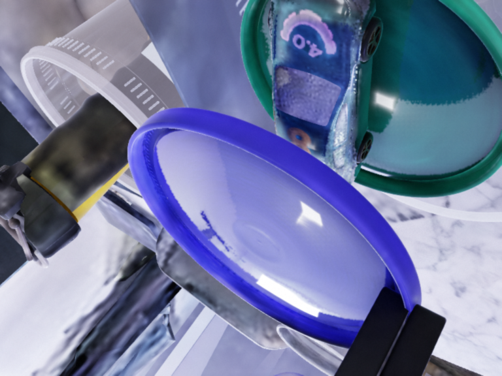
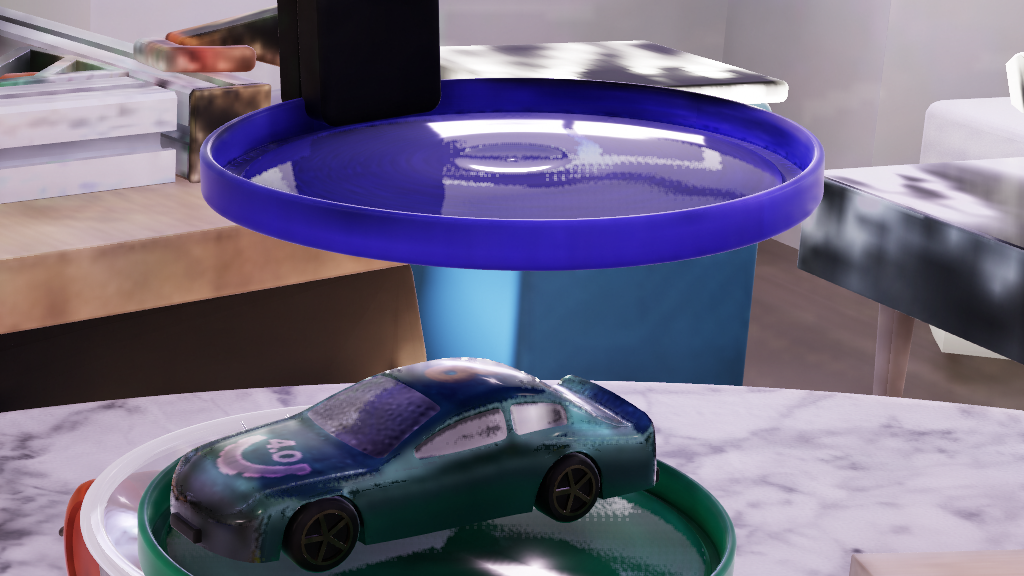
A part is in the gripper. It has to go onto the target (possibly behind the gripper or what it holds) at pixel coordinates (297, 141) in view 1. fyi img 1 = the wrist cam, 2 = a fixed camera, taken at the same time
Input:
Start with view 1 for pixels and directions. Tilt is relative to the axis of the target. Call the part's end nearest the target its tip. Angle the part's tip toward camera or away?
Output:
toward

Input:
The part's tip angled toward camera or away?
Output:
away

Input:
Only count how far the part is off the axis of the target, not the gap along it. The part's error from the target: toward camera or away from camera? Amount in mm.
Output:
Away from camera, 6.2 mm.

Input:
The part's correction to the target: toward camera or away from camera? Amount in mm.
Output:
Toward camera, 6.2 mm.

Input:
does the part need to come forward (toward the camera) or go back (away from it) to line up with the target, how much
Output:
forward, 6.2 mm

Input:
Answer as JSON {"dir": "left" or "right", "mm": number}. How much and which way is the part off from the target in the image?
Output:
{"dir": "right", "mm": 8.1}
